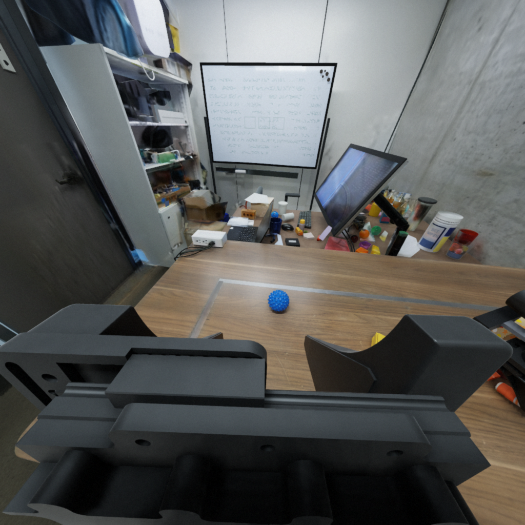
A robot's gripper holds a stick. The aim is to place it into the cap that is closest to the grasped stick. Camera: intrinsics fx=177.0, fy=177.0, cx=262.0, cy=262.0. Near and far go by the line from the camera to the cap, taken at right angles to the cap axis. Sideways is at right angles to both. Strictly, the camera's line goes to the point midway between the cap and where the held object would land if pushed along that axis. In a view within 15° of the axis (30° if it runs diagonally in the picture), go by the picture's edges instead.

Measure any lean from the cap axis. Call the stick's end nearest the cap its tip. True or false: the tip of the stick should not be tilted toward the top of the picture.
False
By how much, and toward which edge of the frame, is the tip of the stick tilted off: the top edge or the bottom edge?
19° toward the bottom edge
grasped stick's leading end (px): x=498, y=385
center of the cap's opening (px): x=493, y=378
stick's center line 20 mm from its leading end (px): x=512, y=394
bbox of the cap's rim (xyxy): [487, 376, 500, 380]
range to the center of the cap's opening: 69.4 cm
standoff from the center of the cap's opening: 12.4 mm
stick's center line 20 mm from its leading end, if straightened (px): x=509, y=396
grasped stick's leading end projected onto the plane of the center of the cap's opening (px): x=491, y=379
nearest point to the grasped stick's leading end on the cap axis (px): x=500, y=384
